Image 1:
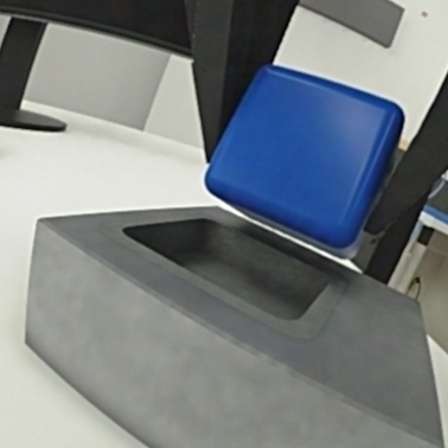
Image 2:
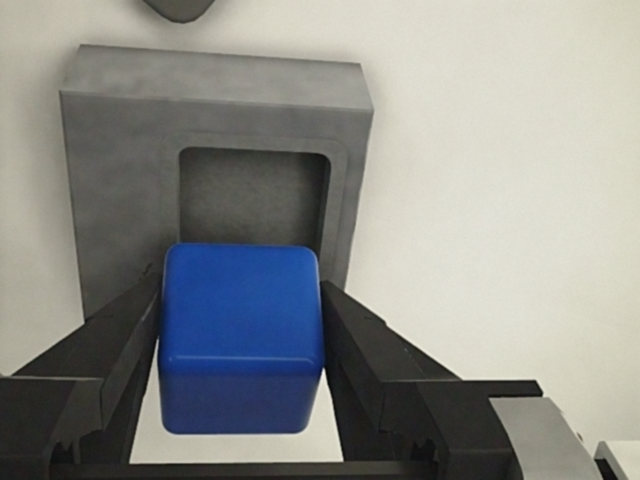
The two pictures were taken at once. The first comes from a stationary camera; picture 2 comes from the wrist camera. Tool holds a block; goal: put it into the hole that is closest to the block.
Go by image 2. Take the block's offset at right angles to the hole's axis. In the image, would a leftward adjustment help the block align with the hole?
No
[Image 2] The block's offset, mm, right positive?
-3 mm
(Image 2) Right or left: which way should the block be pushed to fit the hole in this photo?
It should be pushed to the right.
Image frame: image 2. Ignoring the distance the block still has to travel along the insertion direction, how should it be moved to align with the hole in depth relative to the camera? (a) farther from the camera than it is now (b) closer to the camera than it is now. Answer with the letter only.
b
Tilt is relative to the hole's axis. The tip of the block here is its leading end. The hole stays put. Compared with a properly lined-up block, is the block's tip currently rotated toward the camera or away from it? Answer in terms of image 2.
The tip is rotated 14° toward the camera.
